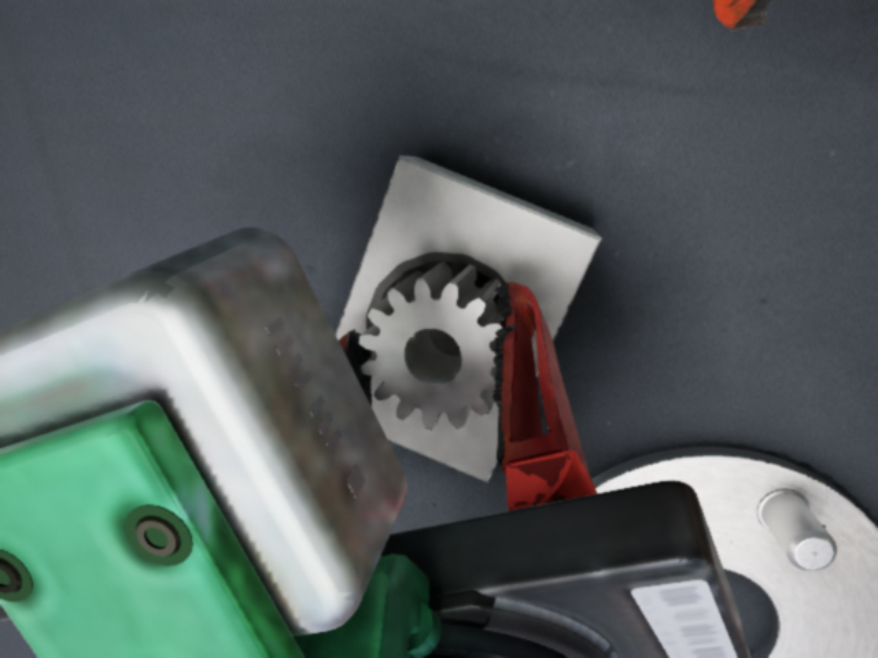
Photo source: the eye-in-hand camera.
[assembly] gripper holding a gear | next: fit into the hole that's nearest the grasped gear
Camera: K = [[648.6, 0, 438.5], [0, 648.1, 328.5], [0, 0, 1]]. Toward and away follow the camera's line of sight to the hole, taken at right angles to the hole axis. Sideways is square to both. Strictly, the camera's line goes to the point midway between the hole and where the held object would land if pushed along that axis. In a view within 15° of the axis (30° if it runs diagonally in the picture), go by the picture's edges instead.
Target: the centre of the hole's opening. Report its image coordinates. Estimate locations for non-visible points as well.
(443, 331)
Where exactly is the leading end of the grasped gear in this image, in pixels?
(453, 331)
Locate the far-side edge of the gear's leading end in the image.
(425, 388)
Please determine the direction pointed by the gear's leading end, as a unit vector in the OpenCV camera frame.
[0.24, -0.27, 0.93]
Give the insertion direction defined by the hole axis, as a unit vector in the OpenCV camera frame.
[0.14, -0.24, 0.96]
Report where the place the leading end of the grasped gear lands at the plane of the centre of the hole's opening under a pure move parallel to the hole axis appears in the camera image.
(455, 327)
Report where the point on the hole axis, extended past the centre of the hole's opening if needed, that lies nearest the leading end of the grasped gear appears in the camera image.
(441, 335)
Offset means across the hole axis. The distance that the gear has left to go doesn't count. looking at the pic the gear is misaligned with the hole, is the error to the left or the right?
to the right
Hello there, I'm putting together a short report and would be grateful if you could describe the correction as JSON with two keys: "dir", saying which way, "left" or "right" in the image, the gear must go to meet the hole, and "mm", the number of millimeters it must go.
{"dir": "left", "mm": 2.6}
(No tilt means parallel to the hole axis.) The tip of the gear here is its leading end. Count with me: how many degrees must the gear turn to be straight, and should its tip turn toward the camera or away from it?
4 degrees, away from the camera.
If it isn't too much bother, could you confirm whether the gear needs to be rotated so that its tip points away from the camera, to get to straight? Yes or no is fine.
Yes
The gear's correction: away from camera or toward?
Away from the camera.
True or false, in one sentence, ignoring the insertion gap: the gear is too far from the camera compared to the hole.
False, it is not too far from the camera.
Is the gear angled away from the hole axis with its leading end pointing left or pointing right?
right
